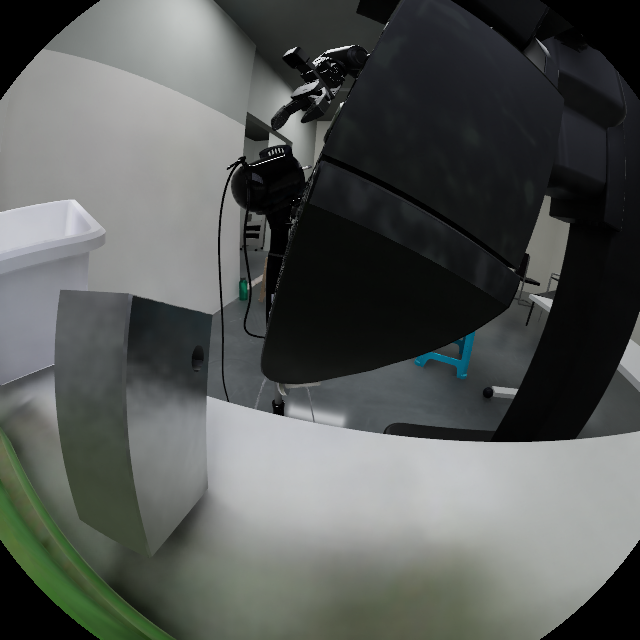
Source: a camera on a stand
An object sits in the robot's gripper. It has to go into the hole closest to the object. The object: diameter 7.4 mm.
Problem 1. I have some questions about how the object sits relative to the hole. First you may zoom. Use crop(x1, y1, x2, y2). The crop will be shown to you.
crop(160, 290, 330, 460)
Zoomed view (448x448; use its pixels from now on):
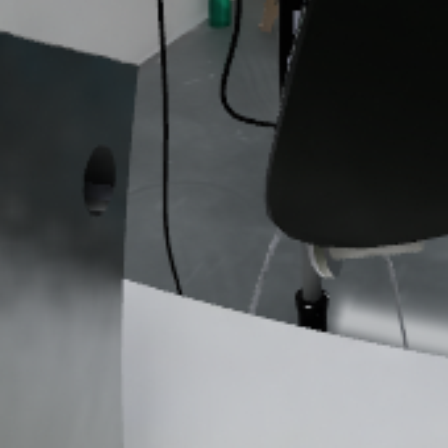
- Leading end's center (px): (313, 242)
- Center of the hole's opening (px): (100, 180)
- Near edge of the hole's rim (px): (83, 177)
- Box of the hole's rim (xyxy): [83, 144, 115, 217]
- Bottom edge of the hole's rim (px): (95, 217)
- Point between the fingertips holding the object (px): (346, 234)
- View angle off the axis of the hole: 64 degrees
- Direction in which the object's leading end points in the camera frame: [-0.98, 0.14, 0.12]
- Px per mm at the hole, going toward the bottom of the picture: 8.9

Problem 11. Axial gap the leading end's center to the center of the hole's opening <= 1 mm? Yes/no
No
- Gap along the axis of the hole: 25.6 mm
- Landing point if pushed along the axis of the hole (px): (85, 210)

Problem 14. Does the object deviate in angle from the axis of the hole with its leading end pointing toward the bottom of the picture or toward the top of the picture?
Down

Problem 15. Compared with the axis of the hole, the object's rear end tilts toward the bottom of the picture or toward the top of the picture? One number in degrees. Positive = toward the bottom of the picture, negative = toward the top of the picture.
-11

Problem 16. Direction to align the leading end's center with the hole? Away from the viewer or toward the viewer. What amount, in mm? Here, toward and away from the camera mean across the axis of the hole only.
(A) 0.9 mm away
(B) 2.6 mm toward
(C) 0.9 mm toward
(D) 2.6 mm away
D

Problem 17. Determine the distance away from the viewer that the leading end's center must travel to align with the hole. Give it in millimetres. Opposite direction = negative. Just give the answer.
+2.6
